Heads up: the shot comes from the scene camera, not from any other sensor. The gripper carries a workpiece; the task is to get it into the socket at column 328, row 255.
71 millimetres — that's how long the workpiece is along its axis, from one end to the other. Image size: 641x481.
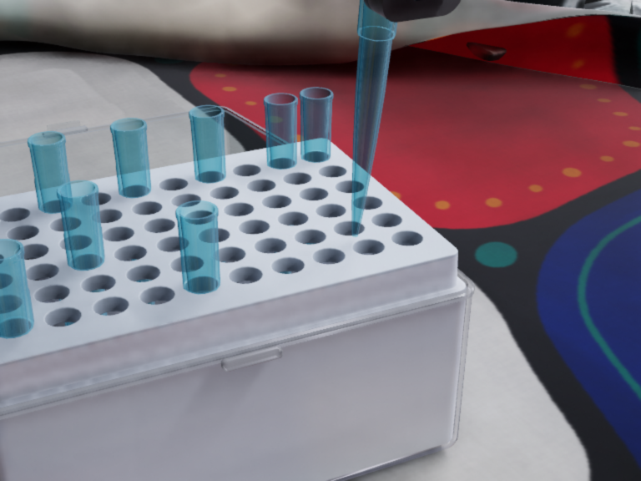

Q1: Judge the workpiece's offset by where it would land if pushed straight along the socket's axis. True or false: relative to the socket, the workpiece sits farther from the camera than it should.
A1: True
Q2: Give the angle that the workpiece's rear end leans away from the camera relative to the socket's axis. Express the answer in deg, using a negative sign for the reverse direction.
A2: -5
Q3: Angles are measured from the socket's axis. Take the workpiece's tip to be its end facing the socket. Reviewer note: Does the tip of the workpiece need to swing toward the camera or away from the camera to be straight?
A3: The tip needs to swing 5° toward the camera.
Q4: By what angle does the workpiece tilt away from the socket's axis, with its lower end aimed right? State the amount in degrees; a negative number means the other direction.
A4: -4
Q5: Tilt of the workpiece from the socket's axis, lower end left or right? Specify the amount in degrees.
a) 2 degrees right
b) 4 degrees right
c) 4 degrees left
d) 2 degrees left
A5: c
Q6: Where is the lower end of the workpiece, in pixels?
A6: (354, 235)
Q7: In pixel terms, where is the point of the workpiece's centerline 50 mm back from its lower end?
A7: (375, 42)
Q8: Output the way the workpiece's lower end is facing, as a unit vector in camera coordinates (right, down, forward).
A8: [-0.07, 0.83, 0.55]
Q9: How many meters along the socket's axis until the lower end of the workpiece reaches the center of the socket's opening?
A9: 0.0016 m
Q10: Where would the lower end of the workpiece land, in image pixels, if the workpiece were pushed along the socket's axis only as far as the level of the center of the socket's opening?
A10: (354, 241)
